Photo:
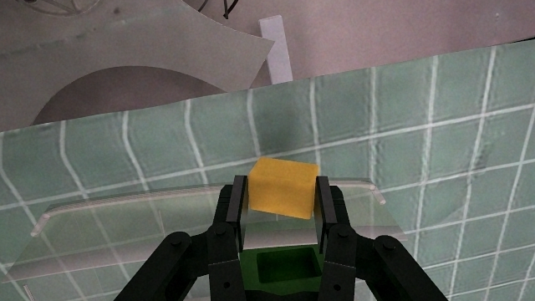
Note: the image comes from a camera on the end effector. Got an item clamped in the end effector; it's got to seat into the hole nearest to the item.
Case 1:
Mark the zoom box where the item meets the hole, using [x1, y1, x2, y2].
[200, 111, 390, 301]
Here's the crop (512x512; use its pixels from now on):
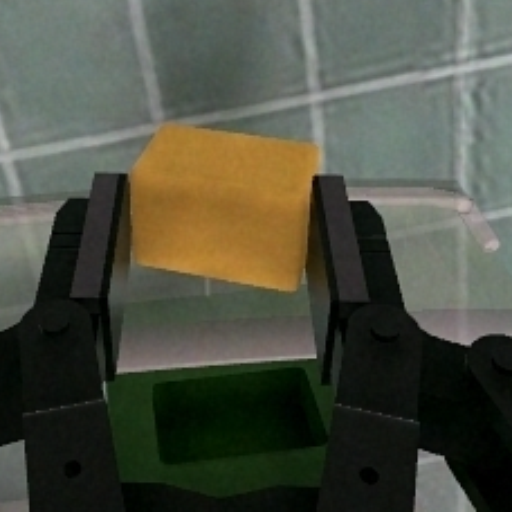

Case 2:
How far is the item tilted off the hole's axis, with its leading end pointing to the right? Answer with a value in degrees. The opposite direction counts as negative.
-1

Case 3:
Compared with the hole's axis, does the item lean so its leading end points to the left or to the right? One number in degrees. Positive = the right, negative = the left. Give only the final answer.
-1

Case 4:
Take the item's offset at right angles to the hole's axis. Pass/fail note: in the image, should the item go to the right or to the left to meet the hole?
To the right

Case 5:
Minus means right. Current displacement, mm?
2.2 mm

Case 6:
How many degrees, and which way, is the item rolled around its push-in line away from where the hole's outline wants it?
24° clockwise.

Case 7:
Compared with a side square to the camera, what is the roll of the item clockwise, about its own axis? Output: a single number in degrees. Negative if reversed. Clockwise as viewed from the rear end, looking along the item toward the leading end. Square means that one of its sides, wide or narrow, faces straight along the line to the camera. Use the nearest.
14

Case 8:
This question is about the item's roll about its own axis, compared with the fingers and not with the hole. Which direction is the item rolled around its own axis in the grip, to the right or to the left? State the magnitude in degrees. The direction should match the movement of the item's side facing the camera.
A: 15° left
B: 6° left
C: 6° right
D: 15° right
A

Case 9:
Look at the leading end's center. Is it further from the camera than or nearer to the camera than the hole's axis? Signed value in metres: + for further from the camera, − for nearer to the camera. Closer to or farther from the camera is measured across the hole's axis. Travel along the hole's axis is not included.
0.0130

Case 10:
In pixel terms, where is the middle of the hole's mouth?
[236, 412]

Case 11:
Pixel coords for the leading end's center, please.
[225, 250]

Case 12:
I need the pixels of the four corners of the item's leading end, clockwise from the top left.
[163, 209], [314, 234], [297, 297], [131, 266]

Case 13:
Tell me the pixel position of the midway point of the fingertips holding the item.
[217, 224]

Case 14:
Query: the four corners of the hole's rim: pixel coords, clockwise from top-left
[150, 383], [303, 365], [330, 444], [160, 465]

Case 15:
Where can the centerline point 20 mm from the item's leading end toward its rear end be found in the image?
[226, 172]

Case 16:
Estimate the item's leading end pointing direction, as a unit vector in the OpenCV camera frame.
[0.01, 0.89, 0.46]

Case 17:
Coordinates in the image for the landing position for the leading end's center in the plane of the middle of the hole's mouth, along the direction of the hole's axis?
[226, 370]

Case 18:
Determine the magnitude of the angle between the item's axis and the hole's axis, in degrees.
1°
